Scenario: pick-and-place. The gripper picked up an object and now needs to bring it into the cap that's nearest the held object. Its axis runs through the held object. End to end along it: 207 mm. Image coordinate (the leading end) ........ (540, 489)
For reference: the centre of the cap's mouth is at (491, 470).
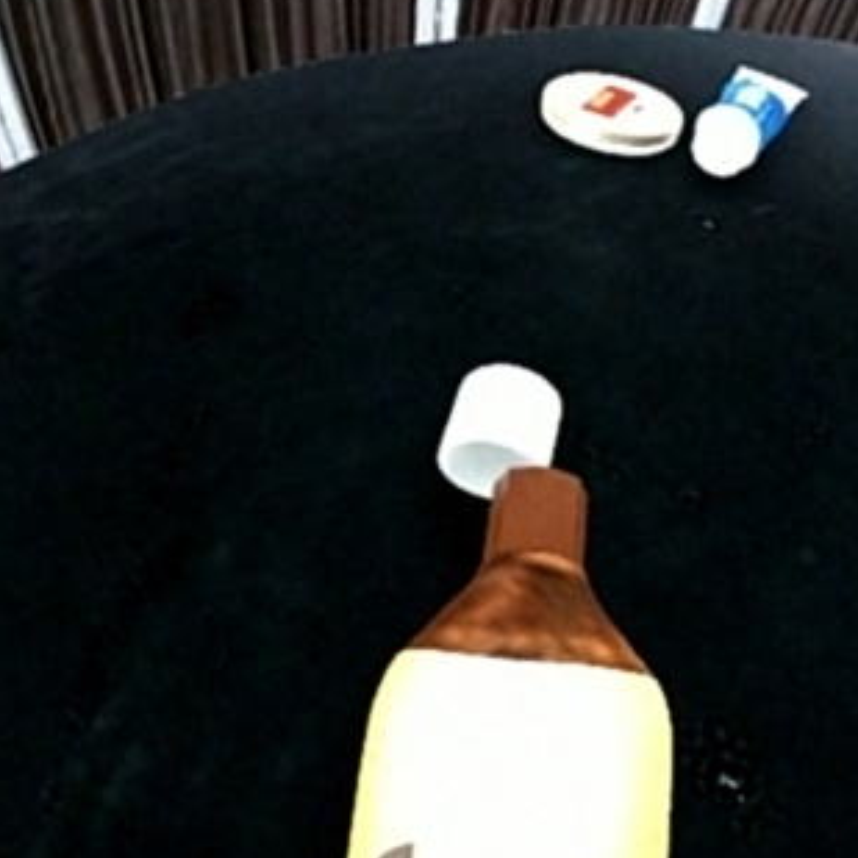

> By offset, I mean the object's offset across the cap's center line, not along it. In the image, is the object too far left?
No
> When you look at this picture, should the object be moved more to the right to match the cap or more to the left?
left
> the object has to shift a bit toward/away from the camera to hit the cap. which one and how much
away, 7.6 mm
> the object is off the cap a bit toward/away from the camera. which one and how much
toward, 7.6 mm
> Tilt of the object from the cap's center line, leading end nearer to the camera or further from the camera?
nearer
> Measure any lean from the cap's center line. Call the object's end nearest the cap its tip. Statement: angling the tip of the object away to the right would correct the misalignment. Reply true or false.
true
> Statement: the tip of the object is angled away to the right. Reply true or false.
false
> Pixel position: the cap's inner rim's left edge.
(445, 459)
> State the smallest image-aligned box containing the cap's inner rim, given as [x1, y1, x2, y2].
[445, 441, 537, 496]
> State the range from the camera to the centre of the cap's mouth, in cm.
17.5 cm
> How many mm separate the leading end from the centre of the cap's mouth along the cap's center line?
7.0 mm
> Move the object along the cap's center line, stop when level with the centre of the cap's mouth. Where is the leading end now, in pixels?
(545, 466)
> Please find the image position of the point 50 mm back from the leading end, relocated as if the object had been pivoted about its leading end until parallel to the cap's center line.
(499, 682)
